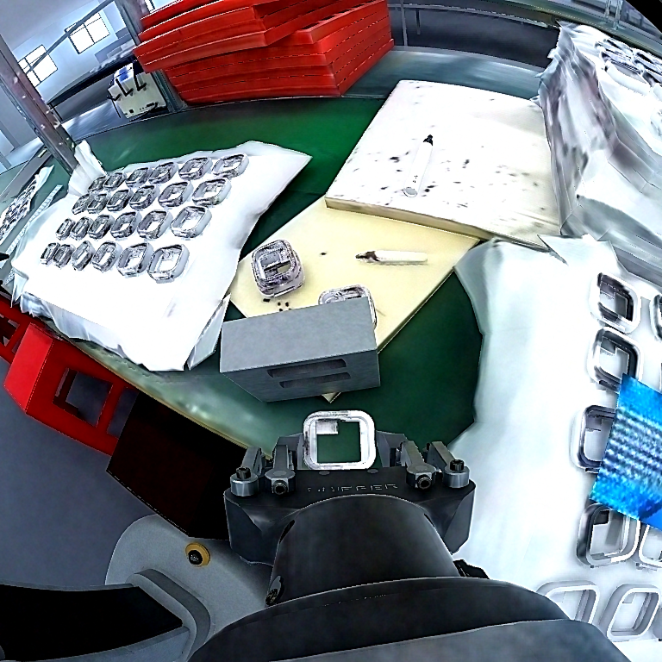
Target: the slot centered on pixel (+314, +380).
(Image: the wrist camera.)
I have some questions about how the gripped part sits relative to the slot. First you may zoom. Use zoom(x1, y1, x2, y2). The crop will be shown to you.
zoom(240, 340, 420, 520)
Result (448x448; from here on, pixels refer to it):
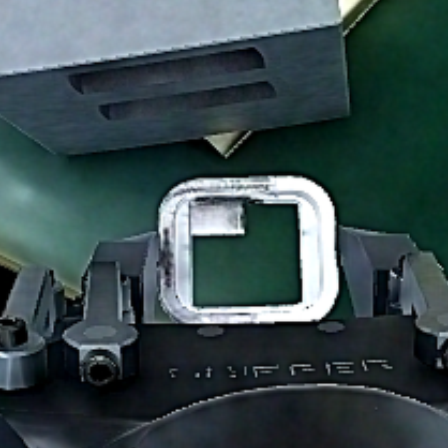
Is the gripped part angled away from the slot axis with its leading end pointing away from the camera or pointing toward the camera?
toward
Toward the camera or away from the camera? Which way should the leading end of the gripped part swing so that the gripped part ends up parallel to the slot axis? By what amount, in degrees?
away, 2°
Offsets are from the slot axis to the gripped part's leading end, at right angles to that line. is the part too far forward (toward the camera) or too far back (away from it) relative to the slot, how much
too far forward, 11.8 mm
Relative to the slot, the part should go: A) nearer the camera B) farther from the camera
B
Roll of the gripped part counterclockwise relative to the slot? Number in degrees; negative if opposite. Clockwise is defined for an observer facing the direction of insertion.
-11
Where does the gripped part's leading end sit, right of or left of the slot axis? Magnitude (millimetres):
right, 15.1 mm
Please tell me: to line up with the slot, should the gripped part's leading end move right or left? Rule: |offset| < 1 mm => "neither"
left
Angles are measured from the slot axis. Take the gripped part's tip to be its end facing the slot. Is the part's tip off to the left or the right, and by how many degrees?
The right, 4°
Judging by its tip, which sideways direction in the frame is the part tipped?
Right
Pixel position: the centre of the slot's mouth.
[186, 101]
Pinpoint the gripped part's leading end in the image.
[245, 177]
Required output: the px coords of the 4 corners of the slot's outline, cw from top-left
[92, 105], [271, 79], [277, 96], [108, 121]
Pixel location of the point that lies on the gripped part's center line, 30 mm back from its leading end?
[248, 282]
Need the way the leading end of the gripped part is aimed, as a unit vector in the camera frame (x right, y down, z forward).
[-0.02, -0.91, 0.41]
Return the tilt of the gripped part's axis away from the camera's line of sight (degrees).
79°
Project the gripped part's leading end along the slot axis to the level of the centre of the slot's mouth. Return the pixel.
[234, 84]
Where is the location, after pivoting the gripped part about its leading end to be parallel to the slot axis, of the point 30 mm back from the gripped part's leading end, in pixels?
[256, 281]
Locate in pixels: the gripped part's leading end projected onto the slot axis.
[194, 191]
